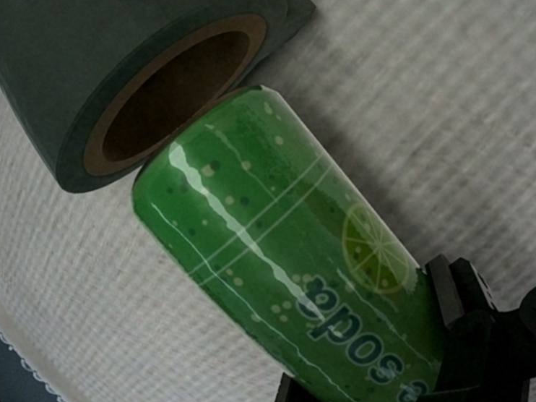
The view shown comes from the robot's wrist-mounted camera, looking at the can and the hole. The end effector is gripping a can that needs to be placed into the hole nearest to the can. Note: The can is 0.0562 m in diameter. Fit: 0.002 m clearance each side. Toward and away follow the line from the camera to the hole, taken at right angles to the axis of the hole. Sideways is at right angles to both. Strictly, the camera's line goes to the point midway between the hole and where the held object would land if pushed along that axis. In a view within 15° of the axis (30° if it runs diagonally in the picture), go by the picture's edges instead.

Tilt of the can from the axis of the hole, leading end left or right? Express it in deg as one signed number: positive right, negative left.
1

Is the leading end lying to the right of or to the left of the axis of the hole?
left

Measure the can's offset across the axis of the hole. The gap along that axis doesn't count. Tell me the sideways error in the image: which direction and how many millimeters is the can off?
Left, 4.1 mm

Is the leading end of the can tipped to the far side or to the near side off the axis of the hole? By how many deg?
1° to the near side

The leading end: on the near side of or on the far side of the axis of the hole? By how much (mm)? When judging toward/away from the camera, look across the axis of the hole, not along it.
7.2 mm to the near side

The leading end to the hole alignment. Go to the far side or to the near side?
far side

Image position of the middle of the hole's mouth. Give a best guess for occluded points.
[178, 99]

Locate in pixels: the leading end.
[192, 137]

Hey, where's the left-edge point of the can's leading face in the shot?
[132, 192]

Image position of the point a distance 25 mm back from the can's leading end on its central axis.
[245, 201]

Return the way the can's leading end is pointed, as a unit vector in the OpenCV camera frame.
[-0.62, -0.76, -0.20]

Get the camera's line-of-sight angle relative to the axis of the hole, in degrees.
73

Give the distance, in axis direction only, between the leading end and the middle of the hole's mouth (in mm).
14.6

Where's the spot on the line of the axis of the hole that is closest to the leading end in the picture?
[205, 132]

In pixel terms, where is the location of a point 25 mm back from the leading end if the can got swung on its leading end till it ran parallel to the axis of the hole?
[246, 200]

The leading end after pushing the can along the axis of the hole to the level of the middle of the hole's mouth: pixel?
[163, 102]
